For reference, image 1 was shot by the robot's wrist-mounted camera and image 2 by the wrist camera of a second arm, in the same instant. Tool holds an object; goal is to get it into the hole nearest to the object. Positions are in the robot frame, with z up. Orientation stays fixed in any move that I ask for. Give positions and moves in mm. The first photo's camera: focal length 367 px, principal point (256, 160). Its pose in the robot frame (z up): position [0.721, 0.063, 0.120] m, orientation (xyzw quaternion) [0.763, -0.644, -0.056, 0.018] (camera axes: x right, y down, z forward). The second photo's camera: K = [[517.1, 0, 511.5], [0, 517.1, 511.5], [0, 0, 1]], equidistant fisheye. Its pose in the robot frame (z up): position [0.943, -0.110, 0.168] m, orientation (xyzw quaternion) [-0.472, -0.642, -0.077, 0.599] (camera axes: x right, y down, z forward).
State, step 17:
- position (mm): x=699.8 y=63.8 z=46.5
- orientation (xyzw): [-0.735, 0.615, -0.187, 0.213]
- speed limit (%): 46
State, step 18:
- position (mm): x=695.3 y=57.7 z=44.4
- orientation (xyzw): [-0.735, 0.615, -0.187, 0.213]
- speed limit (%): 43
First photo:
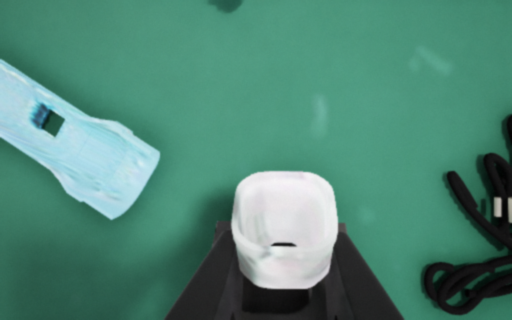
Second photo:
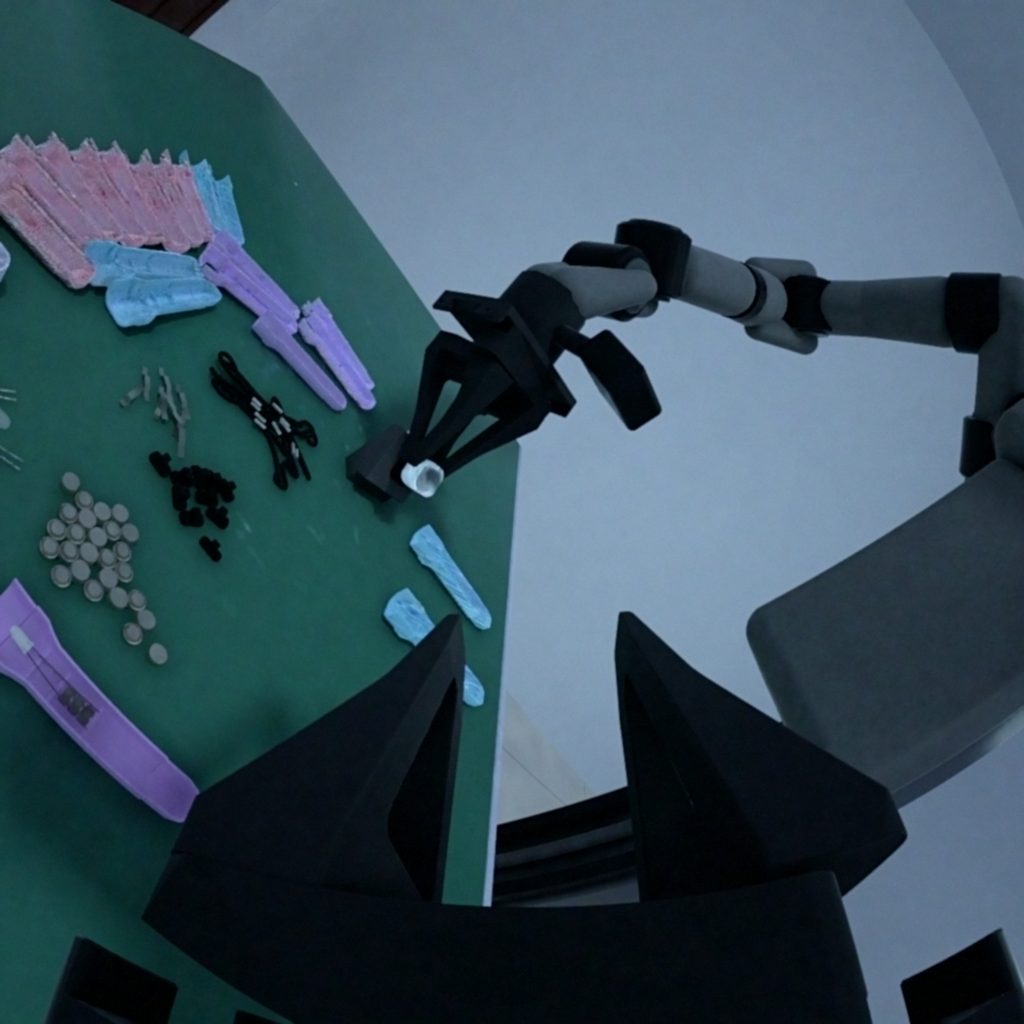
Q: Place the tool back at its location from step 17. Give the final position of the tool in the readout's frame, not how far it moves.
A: x=699.8 y=63.8 z=46.5

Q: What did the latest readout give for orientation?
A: [-0.735, 0.615, -0.187, 0.213]

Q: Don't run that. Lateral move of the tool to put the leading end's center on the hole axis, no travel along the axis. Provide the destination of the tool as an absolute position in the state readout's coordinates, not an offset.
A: x=696.1 y=61.3 z=42.0
